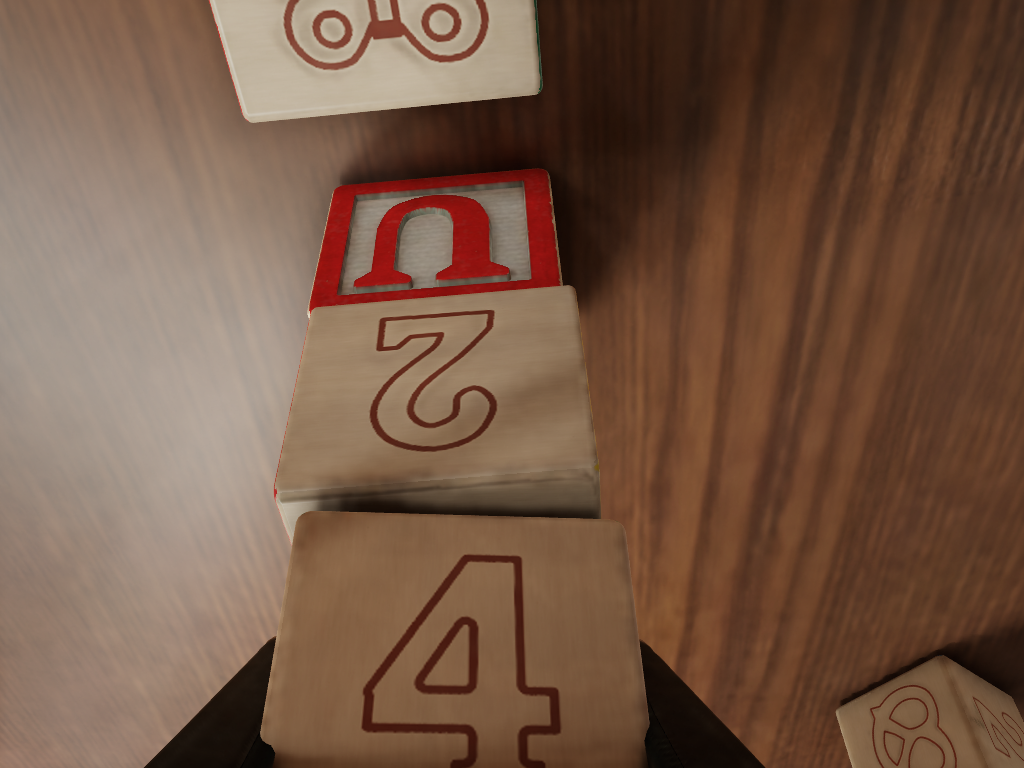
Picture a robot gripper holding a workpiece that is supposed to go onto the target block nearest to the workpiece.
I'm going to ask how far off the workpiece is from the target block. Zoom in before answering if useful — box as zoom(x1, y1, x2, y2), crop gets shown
zoom(180, 138, 810, 768)
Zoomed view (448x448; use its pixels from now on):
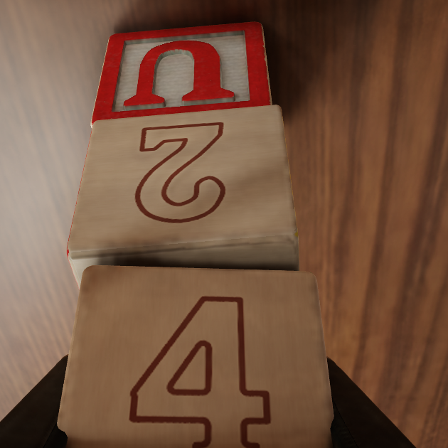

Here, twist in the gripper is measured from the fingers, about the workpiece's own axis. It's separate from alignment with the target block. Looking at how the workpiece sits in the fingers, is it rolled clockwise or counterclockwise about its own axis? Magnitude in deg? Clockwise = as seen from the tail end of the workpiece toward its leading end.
0°

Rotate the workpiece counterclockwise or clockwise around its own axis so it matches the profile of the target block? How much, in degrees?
9° counterclockwise

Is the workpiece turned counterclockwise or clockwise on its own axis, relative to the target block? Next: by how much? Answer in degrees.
9° clockwise

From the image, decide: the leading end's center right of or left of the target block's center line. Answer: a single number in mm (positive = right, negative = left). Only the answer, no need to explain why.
0

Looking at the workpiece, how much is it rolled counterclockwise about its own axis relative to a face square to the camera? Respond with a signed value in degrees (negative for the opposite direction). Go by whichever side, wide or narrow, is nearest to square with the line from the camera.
-1

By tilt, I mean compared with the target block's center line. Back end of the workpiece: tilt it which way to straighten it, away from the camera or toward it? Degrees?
Toward the camera, 4°

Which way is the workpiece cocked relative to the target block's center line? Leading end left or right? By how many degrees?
0°

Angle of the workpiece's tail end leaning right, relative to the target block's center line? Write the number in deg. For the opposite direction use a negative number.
0

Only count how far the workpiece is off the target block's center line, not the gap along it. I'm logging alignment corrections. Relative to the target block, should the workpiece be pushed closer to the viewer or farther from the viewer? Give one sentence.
It should be pushed closer to the viewer.

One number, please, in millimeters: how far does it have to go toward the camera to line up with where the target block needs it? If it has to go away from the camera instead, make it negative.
+2 mm
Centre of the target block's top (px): [194, 315]
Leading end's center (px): [197, 329]
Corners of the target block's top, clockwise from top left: [62, 253], [299, 233], [304, 366], [109, 380]
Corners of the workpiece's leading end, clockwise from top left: [81, 261], [318, 268], [288, 382], [98, 379]
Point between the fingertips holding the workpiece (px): [196, 393]
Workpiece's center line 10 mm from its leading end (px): [196, 395]
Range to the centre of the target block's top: 10.0 cm
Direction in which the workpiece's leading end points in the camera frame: [-0.02, -0.71, 0.70]
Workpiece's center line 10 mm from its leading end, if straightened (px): [196, 392]
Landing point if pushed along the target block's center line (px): [197, 321]
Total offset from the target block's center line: 2 mm
